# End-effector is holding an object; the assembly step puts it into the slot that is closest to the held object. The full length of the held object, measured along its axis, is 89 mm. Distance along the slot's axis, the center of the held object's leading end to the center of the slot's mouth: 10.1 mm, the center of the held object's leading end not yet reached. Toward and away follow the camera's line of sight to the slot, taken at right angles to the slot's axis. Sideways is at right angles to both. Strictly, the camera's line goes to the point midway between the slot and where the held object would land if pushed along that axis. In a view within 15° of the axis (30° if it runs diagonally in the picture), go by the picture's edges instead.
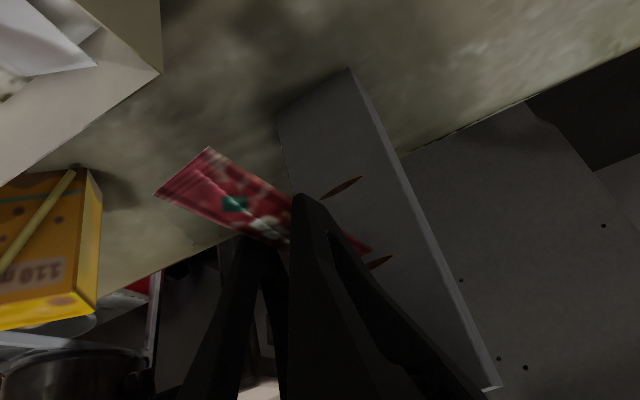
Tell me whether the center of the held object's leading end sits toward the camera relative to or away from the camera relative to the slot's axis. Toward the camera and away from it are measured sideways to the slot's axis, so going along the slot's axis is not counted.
away

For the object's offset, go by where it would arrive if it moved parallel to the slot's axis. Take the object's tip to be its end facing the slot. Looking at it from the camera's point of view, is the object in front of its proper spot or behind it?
behind

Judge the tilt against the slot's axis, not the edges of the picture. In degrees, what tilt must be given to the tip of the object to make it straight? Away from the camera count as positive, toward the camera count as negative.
+6°

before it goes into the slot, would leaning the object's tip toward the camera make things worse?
yes
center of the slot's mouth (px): (366, 267)
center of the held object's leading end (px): (351, 261)
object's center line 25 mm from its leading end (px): (316, 243)
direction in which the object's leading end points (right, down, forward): [0.58, 0.38, 0.72]
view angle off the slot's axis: 28 deg
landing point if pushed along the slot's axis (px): (361, 266)
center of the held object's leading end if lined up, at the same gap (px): (356, 262)
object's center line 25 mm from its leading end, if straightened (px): (321, 245)
